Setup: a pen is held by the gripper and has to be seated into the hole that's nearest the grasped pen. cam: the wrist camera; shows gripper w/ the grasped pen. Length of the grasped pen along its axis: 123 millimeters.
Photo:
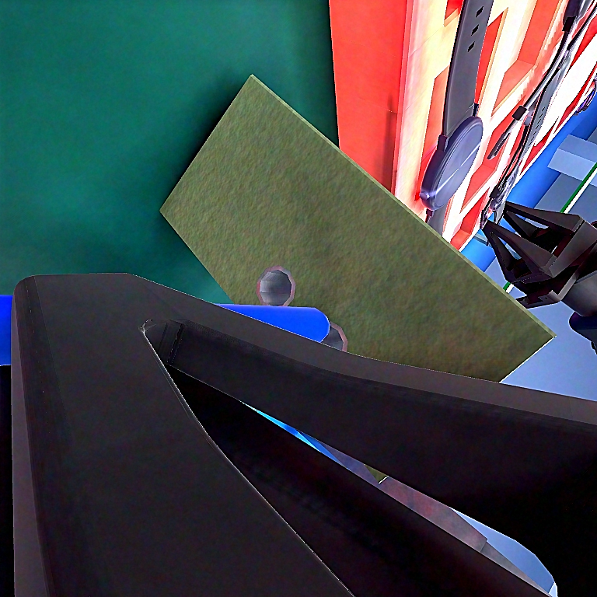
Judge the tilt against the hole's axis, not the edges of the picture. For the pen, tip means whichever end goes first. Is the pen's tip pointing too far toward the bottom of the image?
Yes
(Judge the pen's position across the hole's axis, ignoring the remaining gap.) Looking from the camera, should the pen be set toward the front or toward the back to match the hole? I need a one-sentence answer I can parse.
It should be set toward the back.
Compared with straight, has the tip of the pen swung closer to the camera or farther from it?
closer
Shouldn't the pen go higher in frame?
No
